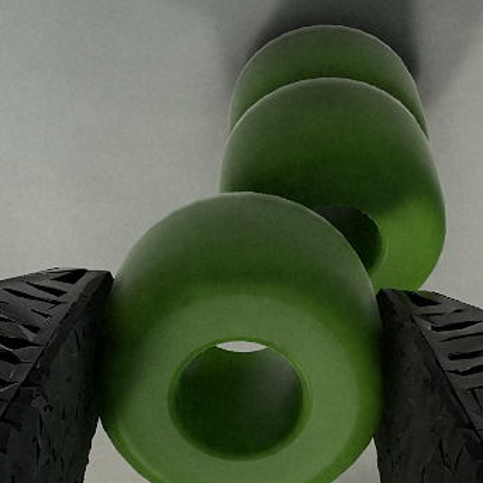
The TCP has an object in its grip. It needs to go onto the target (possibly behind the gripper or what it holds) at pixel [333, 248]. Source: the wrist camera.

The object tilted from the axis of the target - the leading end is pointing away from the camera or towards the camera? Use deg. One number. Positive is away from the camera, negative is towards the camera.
13

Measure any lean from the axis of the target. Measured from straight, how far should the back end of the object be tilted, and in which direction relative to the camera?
13°, away from the camera

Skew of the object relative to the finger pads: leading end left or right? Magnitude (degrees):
0 degrees

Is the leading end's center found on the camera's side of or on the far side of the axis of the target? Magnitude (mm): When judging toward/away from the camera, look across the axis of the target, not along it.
3 mm to the camera's side
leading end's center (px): [242, 302]
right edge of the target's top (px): [444, 242]
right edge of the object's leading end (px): [366, 296]
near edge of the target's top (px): [331, 154]
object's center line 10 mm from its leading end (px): [241, 349]
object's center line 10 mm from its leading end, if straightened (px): [242, 367]
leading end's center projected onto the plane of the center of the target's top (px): [243, 234]
